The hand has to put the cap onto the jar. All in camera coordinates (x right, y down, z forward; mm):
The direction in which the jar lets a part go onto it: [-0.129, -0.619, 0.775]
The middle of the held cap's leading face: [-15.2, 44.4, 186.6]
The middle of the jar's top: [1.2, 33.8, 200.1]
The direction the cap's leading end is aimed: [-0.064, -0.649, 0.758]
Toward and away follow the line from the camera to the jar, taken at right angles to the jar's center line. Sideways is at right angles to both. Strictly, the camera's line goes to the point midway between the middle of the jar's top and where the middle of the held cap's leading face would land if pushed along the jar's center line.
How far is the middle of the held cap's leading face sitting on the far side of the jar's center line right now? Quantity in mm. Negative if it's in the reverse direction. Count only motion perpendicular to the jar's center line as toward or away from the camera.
-1.2
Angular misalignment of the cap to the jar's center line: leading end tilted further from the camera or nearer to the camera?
nearer
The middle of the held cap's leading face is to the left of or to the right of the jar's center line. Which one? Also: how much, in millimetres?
left, 18.4 mm
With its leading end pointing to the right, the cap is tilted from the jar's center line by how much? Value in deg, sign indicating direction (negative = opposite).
4
